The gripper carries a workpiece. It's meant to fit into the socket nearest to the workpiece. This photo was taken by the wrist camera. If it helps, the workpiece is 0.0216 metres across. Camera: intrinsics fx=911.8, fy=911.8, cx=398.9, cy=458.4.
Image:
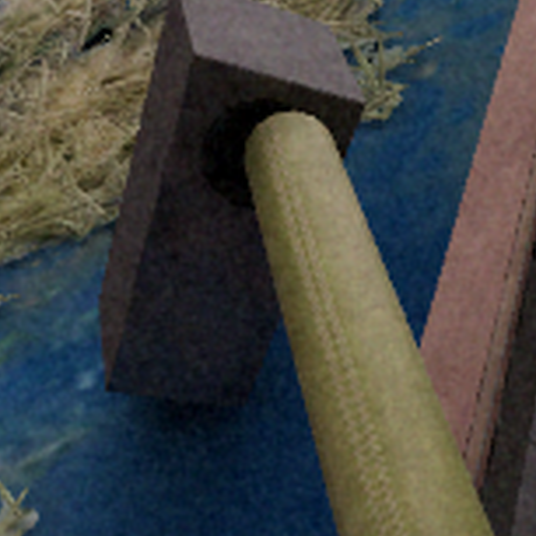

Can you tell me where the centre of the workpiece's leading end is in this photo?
[290, 156]
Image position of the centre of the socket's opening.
[261, 156]
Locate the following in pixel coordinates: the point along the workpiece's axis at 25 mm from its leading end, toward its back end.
[308, 211]
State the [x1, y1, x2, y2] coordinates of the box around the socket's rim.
[208, 105, 313, 203]
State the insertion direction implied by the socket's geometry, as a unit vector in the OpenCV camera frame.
[-0.26, -0.73, 0.63]
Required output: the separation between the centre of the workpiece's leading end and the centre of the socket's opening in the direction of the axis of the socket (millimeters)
3.9 mm
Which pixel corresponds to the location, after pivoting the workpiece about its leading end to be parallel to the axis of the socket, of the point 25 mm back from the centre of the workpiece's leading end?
[311, 217]
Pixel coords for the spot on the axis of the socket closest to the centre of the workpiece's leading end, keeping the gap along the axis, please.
[264, 165]
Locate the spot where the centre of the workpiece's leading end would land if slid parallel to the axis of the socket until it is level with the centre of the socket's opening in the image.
[287, 147]
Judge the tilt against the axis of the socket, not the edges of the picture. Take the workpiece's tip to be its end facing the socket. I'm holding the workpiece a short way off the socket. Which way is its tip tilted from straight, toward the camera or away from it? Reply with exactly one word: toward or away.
away
